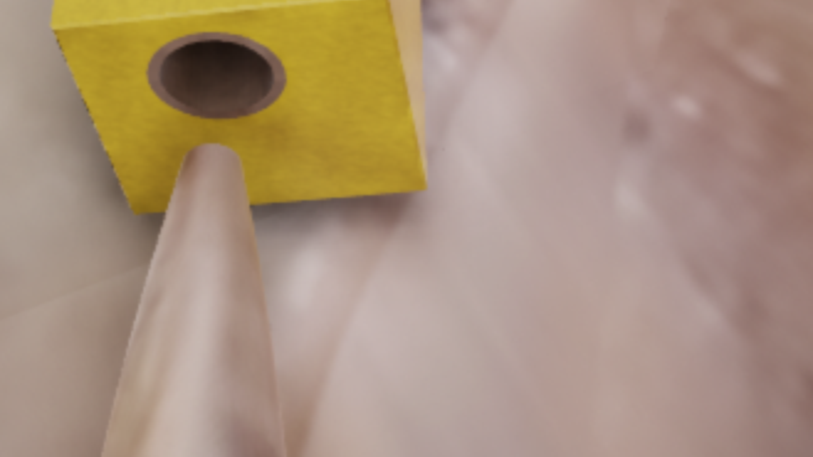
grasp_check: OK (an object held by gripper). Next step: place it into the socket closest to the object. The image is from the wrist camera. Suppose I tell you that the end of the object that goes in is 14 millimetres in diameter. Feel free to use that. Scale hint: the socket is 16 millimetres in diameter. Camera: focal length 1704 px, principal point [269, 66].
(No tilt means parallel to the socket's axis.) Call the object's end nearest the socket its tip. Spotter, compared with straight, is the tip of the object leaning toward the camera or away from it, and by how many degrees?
Away from the camera, 9°

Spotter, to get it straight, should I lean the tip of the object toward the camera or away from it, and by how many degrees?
Toward the camera, 9°

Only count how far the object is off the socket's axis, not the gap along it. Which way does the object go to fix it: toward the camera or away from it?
Toward the camera, 10 mm.

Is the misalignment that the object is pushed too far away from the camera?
Yes
